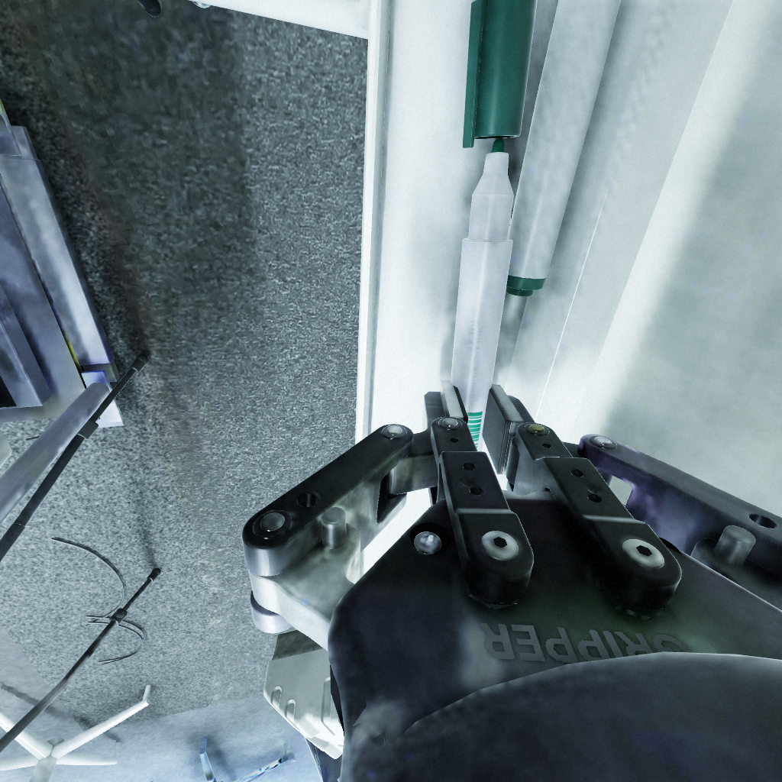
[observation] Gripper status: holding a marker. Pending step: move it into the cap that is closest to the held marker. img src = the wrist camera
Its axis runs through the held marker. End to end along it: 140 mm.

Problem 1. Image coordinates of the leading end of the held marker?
(499, 138)
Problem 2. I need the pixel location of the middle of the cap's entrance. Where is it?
(492, 137)
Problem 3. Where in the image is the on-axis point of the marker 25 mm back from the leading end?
(489, 223)
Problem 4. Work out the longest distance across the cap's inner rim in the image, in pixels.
43
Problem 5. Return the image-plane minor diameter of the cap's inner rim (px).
2
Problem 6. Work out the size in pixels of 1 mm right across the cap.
3.1
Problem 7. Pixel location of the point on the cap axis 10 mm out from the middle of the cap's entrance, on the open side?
(489, 172)
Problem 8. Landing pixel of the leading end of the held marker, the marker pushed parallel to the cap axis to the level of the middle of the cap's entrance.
(499, 136)
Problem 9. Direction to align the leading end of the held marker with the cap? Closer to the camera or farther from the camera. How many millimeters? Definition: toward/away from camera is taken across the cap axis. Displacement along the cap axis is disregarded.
Can't tell exactly from this view: somewhere between 1 mm farther and 25 mm farther. A closer look or another angle would help.
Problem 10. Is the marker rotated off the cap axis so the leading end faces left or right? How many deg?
1 degree right
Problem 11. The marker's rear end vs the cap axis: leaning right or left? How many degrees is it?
1 degree left
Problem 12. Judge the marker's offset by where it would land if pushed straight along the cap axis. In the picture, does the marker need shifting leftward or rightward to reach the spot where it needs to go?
It needs shifting leftward.
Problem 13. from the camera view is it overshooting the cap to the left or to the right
to the right
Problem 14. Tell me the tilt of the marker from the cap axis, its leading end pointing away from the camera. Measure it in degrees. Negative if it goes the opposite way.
5
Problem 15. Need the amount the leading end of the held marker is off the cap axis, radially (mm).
5
